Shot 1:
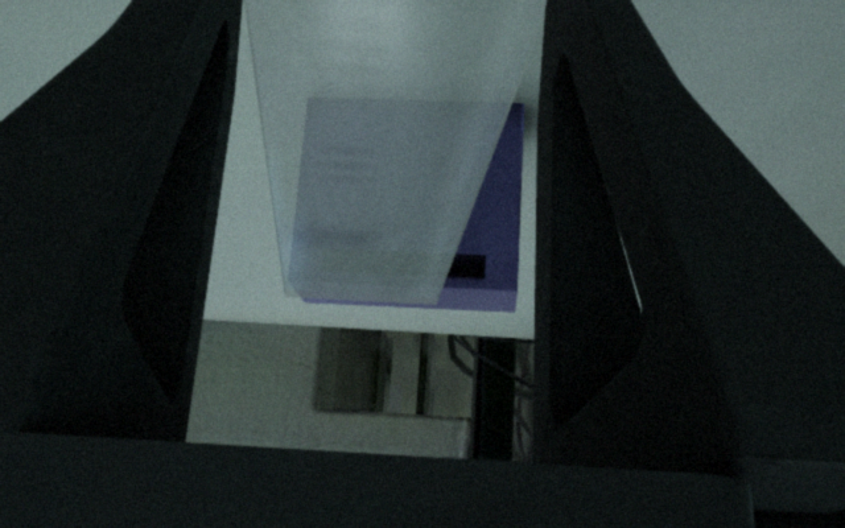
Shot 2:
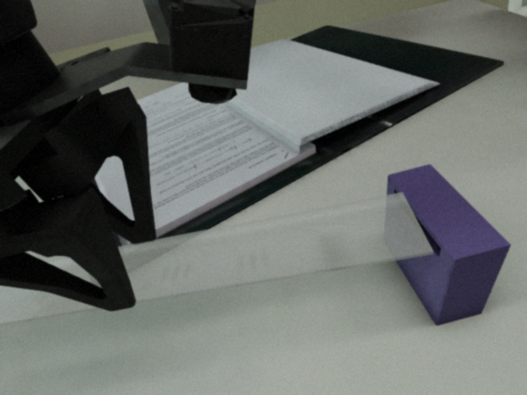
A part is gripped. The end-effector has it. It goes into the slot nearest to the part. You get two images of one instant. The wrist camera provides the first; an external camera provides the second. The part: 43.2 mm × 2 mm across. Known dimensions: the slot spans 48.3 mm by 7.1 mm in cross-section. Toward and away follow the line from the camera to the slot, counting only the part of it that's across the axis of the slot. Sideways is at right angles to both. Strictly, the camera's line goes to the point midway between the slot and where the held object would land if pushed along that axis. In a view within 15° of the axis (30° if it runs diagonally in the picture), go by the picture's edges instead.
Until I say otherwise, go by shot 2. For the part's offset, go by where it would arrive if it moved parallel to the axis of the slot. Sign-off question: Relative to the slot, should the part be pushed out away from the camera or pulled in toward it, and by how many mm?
Out away from the camera, 16.4 mm

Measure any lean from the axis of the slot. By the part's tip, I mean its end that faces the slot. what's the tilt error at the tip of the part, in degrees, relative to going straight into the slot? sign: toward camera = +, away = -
+9.0°

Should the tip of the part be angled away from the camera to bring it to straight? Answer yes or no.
yes

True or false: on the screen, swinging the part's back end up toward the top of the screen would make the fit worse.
True
